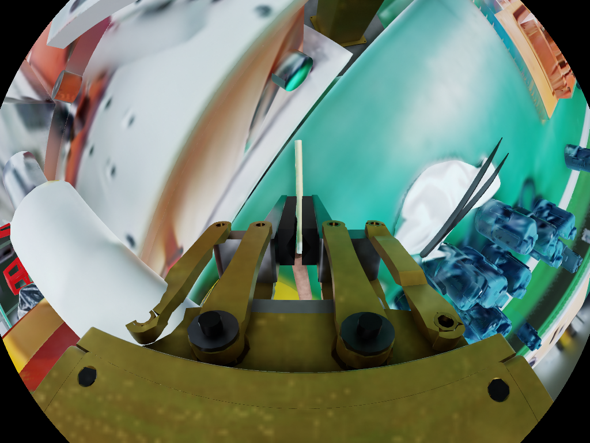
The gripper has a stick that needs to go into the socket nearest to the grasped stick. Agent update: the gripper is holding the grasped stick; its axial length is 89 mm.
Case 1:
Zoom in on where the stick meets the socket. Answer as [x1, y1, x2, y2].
[240, 190, 340, 290]
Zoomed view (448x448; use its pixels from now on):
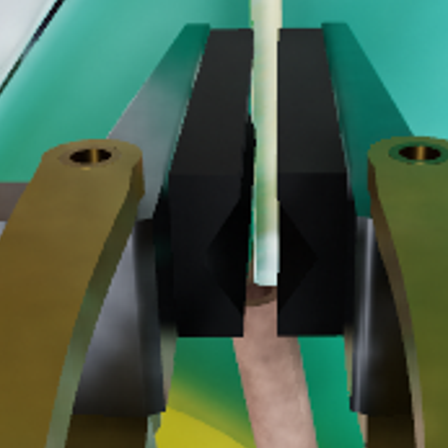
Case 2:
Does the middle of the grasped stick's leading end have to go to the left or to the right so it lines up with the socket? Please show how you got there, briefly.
Leading end at (269, 280), socket at (255, 291)
Gap along the axis ≈ 0.7 mm
Pushed straight in, it lands at (270, 284)
Its miss has a component of 15.5 px to the right
Scale that way ≈ 5.55 px/mm
Offset = 15.5 / 5.55 = 2.8 mm
Answer: Left
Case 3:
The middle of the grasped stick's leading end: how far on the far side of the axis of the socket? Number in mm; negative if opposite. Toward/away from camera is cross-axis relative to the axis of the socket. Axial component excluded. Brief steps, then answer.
Leading end at (269, 280), socket at (255, 291)
Gap along the axis ≈ 0.7 mm
Pushed straight in, it lands at (270, 284)
Its miss has a component of 4.1 px further from the camera
Scale that way ≈ 2.52 px/mm
Offset = 4.1 / 2.52 = 1.6 mm
Answer: 1.6
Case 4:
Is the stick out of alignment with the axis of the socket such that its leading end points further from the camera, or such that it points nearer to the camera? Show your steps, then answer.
If it were straight, the stick would be seen about 63° from end-on
It's seen about 70° from end-on
Its tail end leans 70 - 63 = 7° further from the camera, so its leading end points nearer to the camera
Answer: Nearer
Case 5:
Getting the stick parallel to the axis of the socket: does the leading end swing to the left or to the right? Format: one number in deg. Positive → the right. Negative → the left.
9
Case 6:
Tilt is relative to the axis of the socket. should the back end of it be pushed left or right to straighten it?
left
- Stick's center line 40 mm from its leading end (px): (266, 61)
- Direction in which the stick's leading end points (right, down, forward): [0.02, 0.98, 0.21]
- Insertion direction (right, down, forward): [0.18, 0.93, 0.32]
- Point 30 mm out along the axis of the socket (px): (225, 135)
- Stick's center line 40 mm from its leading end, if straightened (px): (229, 70)
